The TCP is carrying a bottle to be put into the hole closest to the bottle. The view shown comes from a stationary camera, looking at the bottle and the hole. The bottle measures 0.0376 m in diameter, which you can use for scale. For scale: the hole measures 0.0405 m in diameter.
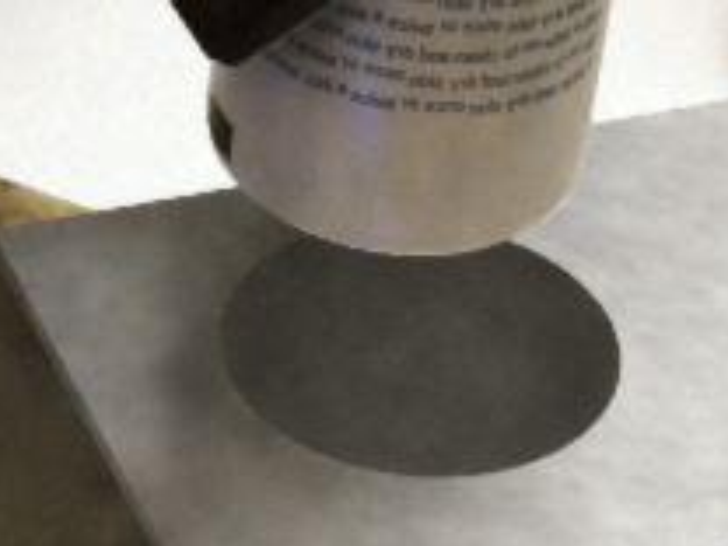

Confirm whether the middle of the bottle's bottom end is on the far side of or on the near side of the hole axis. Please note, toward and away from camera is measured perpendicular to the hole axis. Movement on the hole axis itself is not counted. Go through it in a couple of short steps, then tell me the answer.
Leading end at (391,157), hole at (420,346)
Gap along the axis ≈ 20.0 mm
Pushed straight in, it lands at (376,314)
Its miss has a component of 26.6 px to the far side
Scale that way ≈ 6.24 px/mm
Offset = 26.6 / 6.24 = 4.3 mm
Answer: Far side
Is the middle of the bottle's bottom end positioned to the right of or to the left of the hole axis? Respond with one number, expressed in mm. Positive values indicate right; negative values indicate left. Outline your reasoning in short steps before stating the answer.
Leading end at (391,157), hole at (420,346)
Gap along the axis ≈ 20.0 mm
Pushed straight in, it lands at (376,314)
Its miss has a component of 46.9 px left
Scale that way ≈ 9.94 px/mm
Offset = 46.9 / 9.94 = 4.7 mm
Answer: -4.7
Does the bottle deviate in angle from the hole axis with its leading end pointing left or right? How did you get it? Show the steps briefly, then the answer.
Leading end at (391,157)
10 mm back along its center line: (404,74)
If it were straight, that would be at (399,75)
The difference has a component of 4.4 px right
At about 10.27 px/mm, that's 4.4 / 10.27 = 0.4 mm
Its back end leans asin(0.4 / 10) = 2° that way, so its leading end points left
Answer: Left
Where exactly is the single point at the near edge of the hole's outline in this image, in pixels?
(408,476)
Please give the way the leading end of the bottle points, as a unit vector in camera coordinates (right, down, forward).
[-0.16, 0.75, 0.64]
